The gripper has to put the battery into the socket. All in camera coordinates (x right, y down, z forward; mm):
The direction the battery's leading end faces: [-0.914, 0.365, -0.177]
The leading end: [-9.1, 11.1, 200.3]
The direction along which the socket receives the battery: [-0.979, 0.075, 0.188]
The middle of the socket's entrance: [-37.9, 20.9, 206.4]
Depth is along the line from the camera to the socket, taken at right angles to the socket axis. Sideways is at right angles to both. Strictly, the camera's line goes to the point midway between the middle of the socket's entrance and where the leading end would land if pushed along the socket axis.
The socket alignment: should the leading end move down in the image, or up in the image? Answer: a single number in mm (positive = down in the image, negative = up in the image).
7.5
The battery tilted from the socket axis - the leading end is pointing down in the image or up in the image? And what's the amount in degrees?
Down, 19°
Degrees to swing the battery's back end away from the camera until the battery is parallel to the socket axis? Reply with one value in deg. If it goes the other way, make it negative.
-20
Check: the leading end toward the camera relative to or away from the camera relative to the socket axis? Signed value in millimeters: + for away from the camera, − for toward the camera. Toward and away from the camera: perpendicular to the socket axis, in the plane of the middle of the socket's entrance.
-1.0
